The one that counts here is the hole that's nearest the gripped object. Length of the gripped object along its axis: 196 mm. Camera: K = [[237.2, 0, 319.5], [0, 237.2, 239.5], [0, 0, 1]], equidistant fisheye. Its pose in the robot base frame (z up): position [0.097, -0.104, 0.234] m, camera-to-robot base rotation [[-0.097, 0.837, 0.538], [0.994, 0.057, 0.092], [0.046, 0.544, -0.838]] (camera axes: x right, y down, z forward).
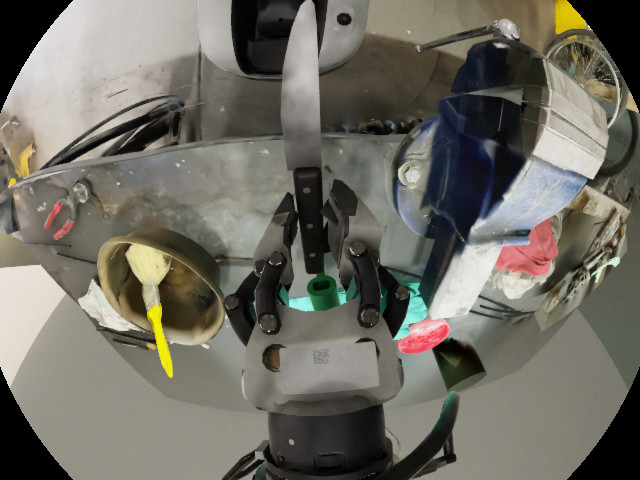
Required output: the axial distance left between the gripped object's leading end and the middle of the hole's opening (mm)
28.2 mm
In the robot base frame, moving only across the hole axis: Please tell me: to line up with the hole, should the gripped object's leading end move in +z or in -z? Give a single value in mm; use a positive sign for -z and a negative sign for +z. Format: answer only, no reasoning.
8.6
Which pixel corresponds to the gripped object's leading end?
(315, 270)
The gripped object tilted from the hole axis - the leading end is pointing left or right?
Left
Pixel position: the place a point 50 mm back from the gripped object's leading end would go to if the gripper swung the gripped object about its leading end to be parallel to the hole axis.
(301, 222)
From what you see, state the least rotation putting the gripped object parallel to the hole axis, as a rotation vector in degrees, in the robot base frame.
[5, -15, 9]
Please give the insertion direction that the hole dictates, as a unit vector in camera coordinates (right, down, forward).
[0.20, 0.82, 0.54]
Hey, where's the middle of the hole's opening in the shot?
(321, 285)
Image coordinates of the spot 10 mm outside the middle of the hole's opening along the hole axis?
(319, 278)
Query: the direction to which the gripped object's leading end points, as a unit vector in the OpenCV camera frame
[0.03, 0.66, 0.75]
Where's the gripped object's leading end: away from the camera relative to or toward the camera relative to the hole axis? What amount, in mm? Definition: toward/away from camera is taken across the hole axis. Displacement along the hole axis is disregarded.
Toward, 8.4 mm
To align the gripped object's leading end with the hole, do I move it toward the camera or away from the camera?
Away
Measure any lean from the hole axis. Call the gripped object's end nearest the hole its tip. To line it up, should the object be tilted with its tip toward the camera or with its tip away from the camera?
Tilt it 17° with its tip toward the camera.
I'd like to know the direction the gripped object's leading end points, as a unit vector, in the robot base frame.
[0.95, 0.14, -0.27]
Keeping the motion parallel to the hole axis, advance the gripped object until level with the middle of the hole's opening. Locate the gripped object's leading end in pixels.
(321, 291)
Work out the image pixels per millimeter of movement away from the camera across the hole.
0.7
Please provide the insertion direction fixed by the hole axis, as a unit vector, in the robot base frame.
[0.96, 0.29, 0.00]
